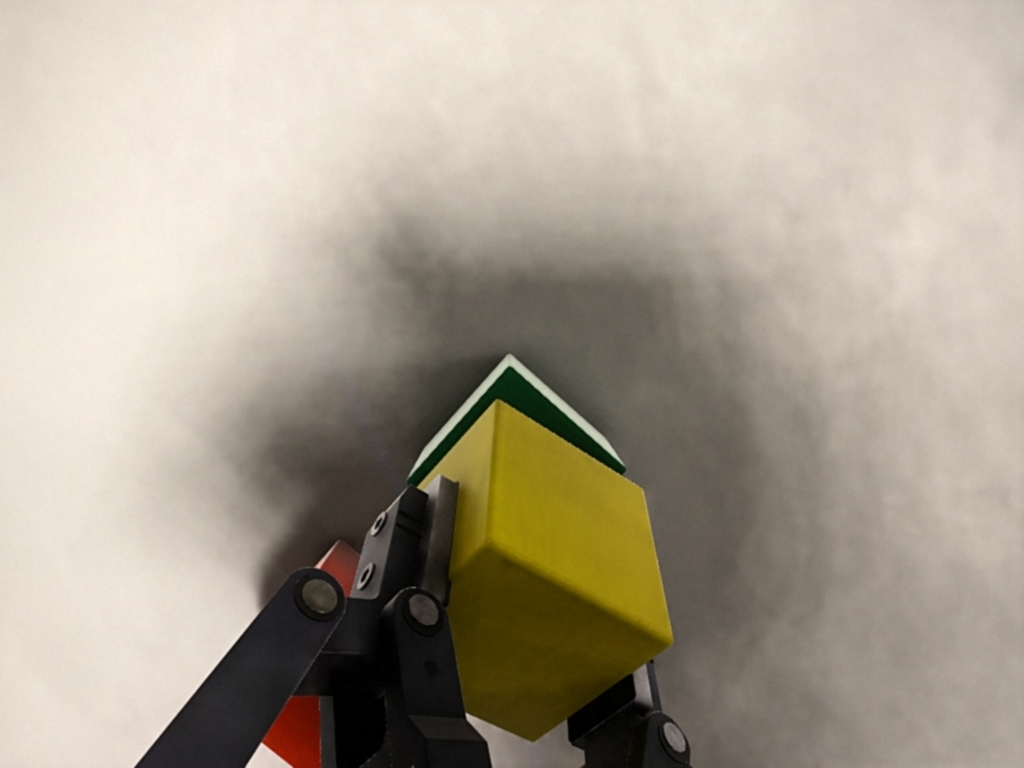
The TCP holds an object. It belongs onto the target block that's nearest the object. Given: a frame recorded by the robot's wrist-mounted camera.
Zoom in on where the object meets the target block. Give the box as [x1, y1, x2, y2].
[320, 308, 780, 768]
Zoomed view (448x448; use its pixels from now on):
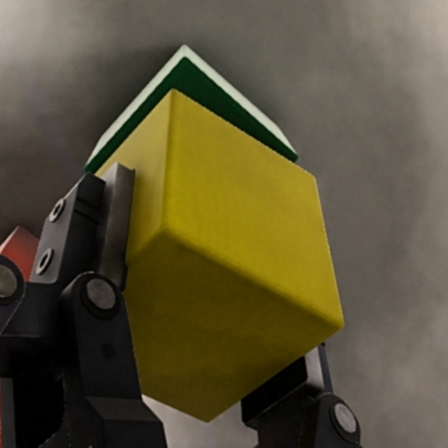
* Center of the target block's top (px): [190, 164]
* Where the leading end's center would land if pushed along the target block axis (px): [190, 165]
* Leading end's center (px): [191, 187]
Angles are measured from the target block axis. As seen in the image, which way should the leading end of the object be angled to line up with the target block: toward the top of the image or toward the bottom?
bottom
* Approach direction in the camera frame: [-0.01, -0.12, 0.99]
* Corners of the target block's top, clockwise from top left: [184, 54], [301, 157], [197, 269], [80, 170]
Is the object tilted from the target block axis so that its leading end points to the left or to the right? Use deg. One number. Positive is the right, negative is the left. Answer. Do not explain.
1.5
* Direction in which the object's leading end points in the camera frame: [0.02, -0.55, 0.84]
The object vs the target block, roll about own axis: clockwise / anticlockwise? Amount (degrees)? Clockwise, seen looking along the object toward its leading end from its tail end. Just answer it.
Anticlockwise, 4.6°
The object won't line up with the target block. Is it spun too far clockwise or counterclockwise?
It's spun 4.6° too far counterclockwise.
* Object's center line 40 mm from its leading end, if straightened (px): [193, 238]
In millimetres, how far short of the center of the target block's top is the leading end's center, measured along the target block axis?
Hard to tell when looking along the axis: about 7 to 29 mm. A look from the side would settle it.
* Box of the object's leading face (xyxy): [71, 85, 315, 270]
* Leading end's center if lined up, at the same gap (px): [191, 186]
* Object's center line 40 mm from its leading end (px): [189, 304]
